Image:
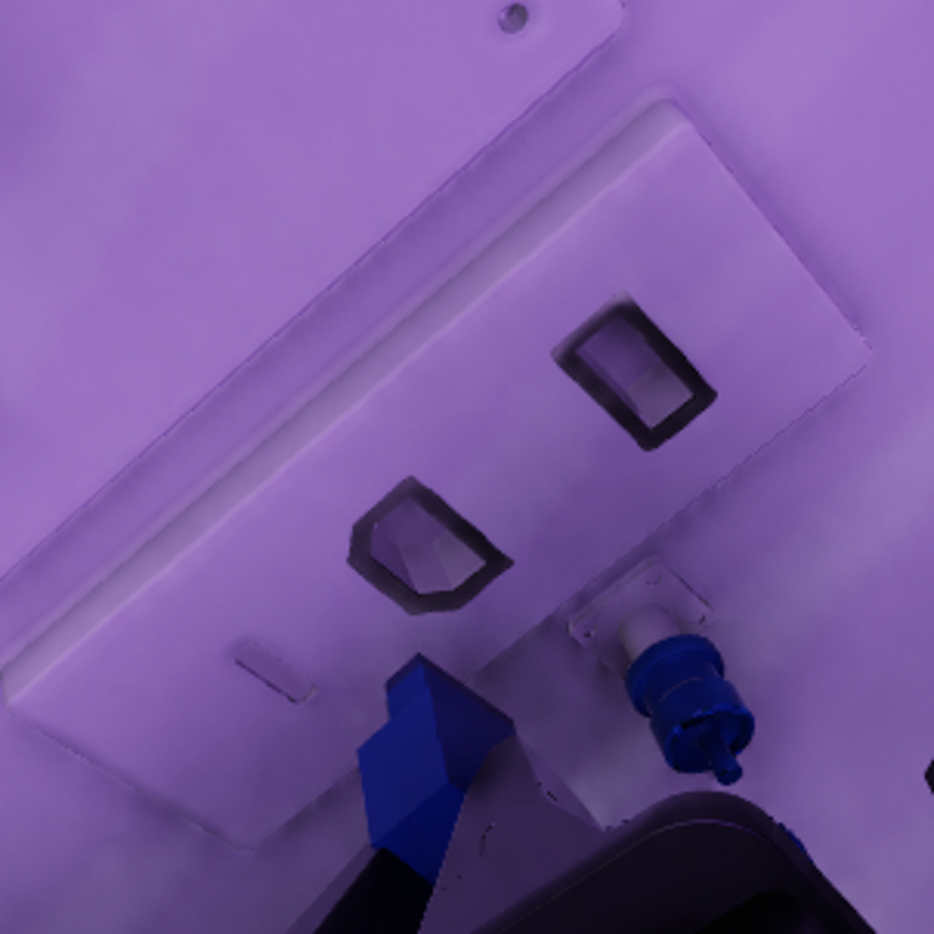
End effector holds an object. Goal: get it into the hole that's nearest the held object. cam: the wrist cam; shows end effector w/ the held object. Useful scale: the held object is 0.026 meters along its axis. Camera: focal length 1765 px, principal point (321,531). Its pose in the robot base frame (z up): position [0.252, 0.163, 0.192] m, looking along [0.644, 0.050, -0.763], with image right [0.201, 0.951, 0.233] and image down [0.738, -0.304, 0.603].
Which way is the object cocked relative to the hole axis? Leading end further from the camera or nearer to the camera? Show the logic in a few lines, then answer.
If it were straight, the object would be seen about 47° from end-on
It's seen about 40° from end-on
Its tail end leans 47 - 40 = 7° nearer to the camera, so its leading end points further from the camera
Answer: further
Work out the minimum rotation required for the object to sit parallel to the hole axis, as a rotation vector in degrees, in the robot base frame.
[-8, 6, 0]
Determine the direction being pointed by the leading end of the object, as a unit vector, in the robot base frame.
[0.11, 0.14, -0.98]
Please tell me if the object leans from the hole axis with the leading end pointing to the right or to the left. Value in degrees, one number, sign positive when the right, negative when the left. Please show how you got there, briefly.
Leading end at (443,706)
10 mm back along its center line: (455,760)
If it were straight, that would be at (467,763)
The difference has a component of 10.1 px to the left
At about 8.45 px/mm, that's 10.1 / 8.45 = 1.2 mm
Its tail end leans asin(1.2 / 10) = 7° that way, so its leading end points to the right
Answer: +7
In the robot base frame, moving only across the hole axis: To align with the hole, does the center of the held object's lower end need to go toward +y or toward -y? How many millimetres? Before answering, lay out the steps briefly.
Move to the right ≈ 5.2 mm, along [-0.13, 0.99, 0.00]
Move further from the camera ≈ 0.7 mm, along [0.99, 0.13, 0.00]
y: 5.2 × 0.99 + 0.7 × 0.13 = 5.2 mm
Answer: +y, 5.2 mm
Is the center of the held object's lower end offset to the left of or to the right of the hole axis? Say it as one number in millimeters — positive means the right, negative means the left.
-5.2
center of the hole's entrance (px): (422,555)
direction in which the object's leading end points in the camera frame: [-0.08, -0.56, 0.83]
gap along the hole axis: 27.6 mm
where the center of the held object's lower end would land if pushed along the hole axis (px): (385,567)
